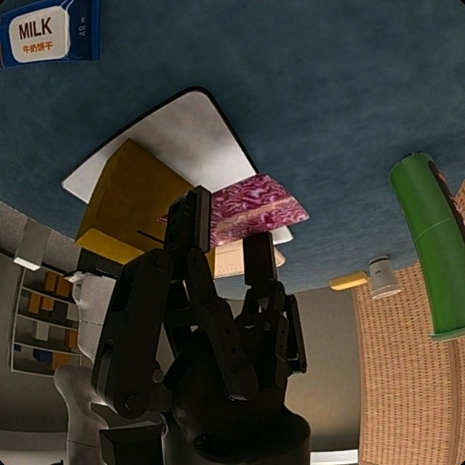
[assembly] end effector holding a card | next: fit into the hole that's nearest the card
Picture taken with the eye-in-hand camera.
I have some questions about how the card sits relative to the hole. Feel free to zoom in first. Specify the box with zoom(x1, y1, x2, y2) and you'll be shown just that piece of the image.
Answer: zoom(90, 120, 340, 370)
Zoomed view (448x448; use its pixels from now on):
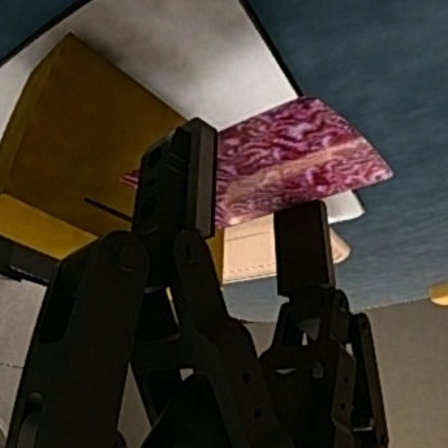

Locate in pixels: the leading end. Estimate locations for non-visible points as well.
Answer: x=171, y=205

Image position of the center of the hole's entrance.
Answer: x=134, y=221

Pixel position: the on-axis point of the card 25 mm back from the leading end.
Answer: x=212, y=190

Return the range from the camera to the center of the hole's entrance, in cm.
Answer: 19.5 cm

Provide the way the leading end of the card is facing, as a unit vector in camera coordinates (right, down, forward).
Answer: [-0.77, 0.24, 0.59]

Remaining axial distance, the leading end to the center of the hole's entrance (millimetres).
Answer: 29 mm

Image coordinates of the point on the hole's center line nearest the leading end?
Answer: x=175, y=204

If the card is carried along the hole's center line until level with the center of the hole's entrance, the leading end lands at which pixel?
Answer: x=129, y=222

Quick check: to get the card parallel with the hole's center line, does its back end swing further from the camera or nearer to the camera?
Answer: further

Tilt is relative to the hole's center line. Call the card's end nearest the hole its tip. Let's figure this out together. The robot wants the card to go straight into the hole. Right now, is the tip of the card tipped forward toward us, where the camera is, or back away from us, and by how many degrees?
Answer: Back away from us, 6 degrees.
